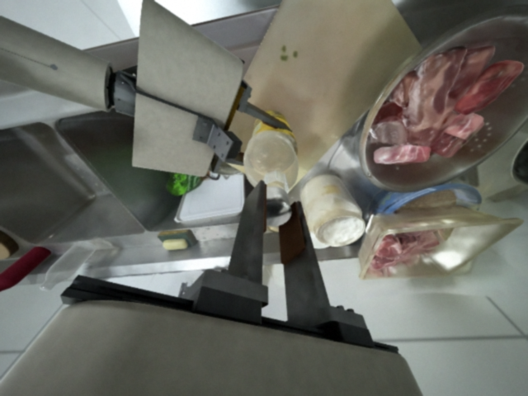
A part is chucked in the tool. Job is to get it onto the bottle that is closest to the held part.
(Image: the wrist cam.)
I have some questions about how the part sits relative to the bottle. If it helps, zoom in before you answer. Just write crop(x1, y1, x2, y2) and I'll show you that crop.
crop(240, 150, 340, 250)
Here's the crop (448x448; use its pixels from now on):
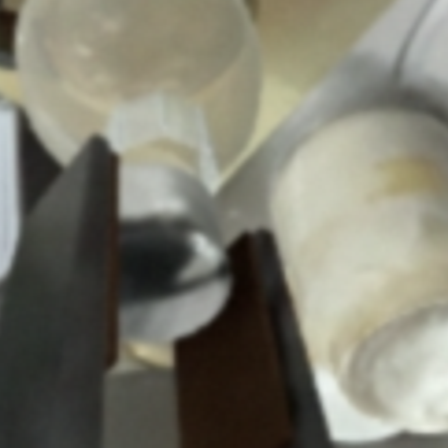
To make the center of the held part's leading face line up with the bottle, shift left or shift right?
Right
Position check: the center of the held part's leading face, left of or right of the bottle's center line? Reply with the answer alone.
Left
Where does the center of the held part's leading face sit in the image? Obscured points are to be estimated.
(143, 223)
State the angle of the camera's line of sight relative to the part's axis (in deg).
39
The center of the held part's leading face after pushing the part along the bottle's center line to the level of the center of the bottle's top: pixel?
(142, 204)
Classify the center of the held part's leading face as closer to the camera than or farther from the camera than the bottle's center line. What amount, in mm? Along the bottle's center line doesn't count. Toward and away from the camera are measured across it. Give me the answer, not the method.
5.2 mm farther
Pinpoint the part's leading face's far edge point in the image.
(147, 278)
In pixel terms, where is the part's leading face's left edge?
(68, 229)
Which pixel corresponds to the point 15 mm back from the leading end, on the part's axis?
(147, 275)
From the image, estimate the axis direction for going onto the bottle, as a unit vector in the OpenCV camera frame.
[0.01, -0.62, 0.78]
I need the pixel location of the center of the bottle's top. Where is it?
(160, 182)
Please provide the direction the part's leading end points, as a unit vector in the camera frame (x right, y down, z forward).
[-0.01, -0.62, 0.79]
